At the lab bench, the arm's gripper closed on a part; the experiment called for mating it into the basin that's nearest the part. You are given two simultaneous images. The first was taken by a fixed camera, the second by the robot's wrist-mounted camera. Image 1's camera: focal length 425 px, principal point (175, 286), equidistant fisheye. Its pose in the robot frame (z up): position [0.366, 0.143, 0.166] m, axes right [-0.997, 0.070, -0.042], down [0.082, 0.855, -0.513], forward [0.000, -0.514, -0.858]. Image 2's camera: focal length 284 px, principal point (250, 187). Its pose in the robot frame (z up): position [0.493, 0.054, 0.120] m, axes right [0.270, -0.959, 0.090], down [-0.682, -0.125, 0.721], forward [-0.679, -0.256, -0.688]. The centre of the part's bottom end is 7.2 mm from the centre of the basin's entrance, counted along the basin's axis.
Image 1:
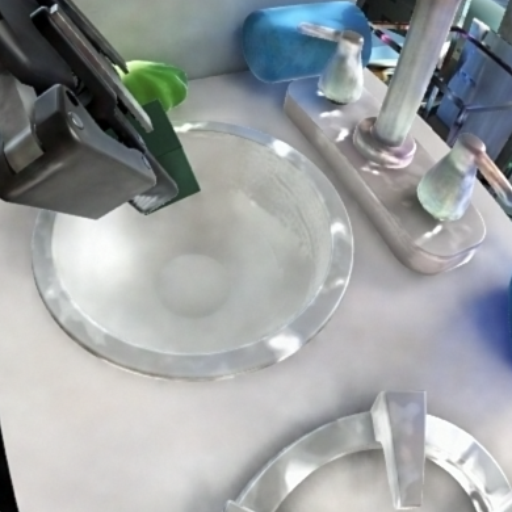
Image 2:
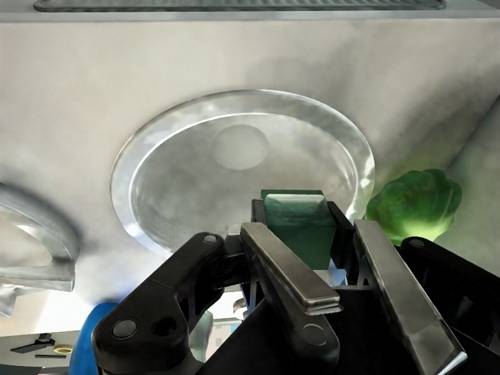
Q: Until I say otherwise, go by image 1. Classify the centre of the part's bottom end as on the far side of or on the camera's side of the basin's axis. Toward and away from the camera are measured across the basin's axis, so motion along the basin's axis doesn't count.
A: far side
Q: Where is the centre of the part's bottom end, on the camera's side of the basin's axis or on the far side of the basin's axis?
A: far side
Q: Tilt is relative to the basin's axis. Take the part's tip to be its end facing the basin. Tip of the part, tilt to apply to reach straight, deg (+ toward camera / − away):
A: 8.6°
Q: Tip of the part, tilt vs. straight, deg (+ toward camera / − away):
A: -8.6°
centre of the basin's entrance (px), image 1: (191, 218)
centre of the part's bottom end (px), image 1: (162, 177)
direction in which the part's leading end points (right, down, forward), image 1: [0.28, 0.35, 0.89]
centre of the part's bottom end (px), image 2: (288, 210)
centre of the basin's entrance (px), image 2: (246, 210)
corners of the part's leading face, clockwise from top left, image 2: (260, 188), (322, 189), (314, 229), (258, 229)
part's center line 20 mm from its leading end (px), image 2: (293, 230)
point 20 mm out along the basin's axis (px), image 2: (249, 235)
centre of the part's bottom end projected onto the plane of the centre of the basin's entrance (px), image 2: (286, 201)
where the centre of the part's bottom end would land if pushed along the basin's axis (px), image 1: (163, 187)
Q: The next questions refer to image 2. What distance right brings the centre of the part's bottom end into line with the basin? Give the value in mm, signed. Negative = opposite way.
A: -26.6
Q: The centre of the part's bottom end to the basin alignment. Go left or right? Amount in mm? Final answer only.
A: 26.6 mm left
